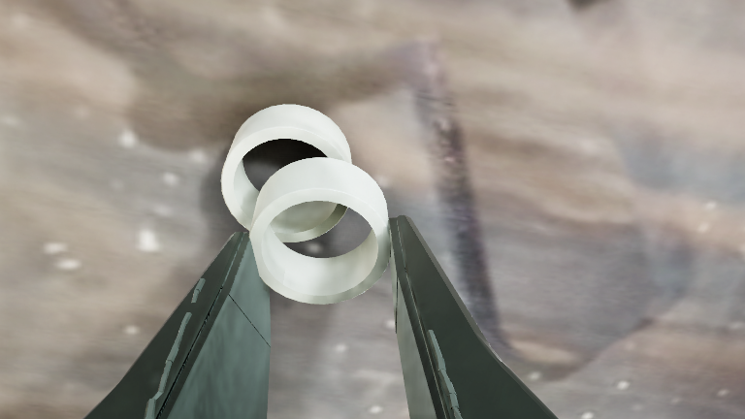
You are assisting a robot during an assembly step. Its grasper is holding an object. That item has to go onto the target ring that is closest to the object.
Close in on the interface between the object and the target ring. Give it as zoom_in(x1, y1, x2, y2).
zoom_in(100, 0, 480, 380)
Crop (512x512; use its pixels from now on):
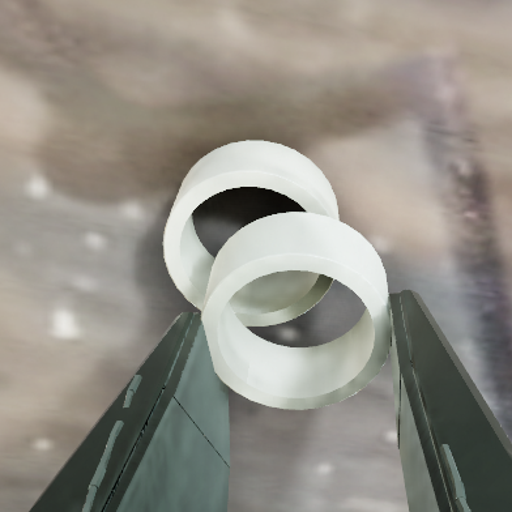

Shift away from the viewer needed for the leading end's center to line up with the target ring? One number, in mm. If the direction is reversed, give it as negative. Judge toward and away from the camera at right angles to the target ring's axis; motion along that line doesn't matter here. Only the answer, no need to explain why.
-3.0

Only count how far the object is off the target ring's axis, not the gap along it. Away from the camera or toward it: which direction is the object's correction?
Toward the camera.

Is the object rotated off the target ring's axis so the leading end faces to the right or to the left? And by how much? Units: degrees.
0°

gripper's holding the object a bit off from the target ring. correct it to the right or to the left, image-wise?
to the left

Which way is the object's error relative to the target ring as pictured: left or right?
Right

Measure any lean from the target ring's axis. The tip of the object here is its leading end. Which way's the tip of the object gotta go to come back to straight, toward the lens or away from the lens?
Away

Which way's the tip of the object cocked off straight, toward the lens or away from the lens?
Toward
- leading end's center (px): (299, 289)
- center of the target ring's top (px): (252, 253)
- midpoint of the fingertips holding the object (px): (291, 291)
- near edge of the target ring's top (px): (258, 170)
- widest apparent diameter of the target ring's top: 179 px
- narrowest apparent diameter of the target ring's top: 157 px
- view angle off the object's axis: 32°
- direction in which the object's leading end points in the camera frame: [-0.04, -0.53, 0.85]
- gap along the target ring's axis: 2.6 mm
